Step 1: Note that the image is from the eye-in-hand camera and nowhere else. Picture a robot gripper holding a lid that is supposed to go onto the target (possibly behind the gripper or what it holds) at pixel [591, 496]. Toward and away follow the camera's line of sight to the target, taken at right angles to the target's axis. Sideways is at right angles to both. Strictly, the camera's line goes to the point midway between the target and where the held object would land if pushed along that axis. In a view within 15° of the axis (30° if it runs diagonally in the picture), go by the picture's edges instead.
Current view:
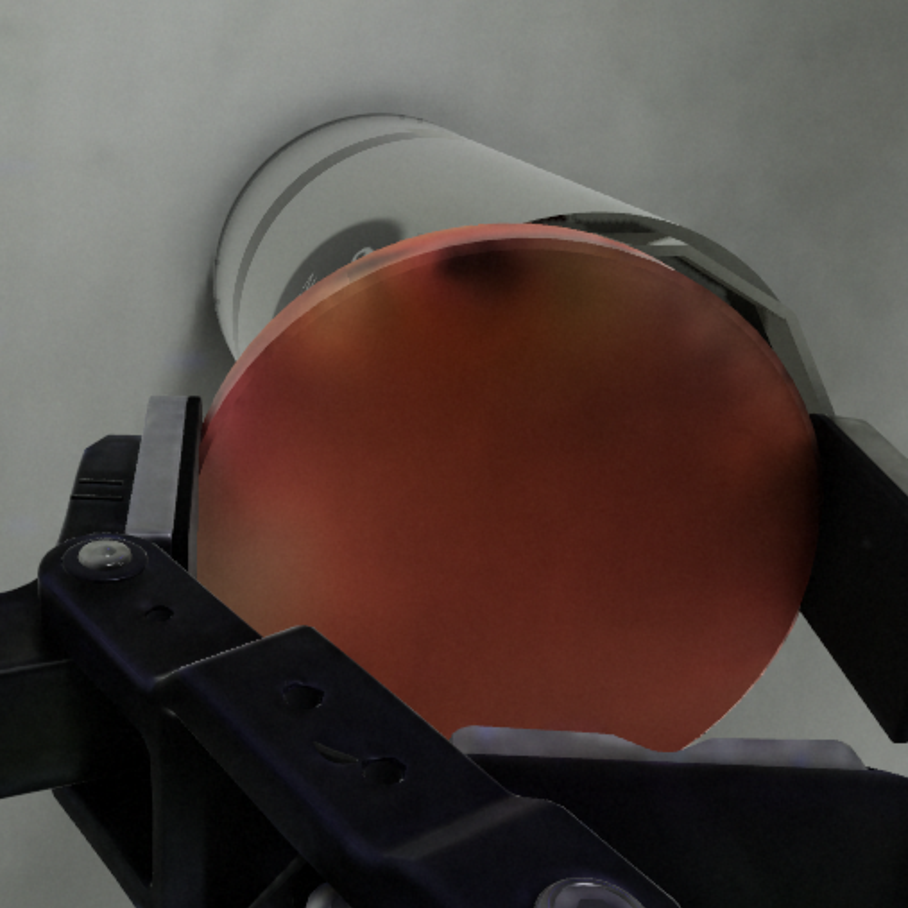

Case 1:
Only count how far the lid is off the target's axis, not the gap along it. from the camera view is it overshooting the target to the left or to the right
to the left
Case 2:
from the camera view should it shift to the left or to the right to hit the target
to the right
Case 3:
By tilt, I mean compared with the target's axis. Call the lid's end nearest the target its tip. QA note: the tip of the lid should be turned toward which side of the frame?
Left
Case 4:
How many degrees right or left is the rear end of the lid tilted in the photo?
6° left.
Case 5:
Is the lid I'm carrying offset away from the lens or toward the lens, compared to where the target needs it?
It's offset toward the lens.
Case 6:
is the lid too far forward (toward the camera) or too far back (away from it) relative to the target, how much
too far forward, 11.7 mm
